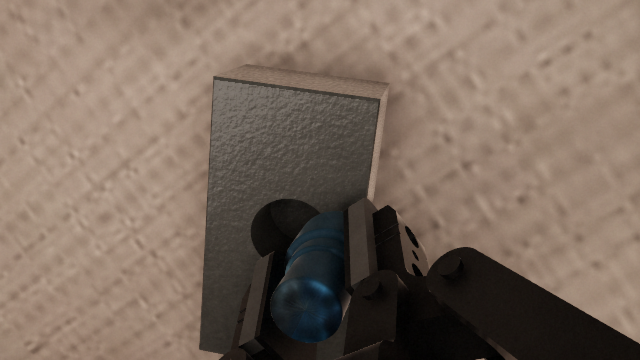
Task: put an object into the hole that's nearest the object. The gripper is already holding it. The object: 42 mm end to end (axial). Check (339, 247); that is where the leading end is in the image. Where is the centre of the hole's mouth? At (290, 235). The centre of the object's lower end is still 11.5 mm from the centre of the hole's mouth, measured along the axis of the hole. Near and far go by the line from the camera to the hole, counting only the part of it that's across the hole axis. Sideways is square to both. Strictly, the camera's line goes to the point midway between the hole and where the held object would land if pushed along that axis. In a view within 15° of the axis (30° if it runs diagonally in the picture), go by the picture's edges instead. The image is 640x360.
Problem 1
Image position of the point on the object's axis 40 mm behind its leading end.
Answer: (311, 308)

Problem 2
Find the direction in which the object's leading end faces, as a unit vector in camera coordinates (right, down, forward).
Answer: [0.19, -0.26, 0.95]

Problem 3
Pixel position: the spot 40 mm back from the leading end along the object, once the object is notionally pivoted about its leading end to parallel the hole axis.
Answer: (313, 312)

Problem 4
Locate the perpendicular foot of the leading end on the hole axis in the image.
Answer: (281, 249)

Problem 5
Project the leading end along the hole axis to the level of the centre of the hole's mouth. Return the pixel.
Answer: (344, 233)

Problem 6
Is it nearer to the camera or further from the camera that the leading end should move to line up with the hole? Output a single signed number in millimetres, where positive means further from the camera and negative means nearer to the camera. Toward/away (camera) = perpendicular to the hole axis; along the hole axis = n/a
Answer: +9.2

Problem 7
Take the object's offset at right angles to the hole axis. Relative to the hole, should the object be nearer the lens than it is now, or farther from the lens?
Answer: Farther

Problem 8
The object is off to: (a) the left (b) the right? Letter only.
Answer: b

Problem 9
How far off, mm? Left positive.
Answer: -15.2 mm

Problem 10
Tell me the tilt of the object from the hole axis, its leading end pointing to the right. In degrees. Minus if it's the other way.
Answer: +1

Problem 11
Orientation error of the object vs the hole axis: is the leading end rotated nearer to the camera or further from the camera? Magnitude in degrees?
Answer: further, 1°

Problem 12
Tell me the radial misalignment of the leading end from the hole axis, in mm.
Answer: 17.8 mm
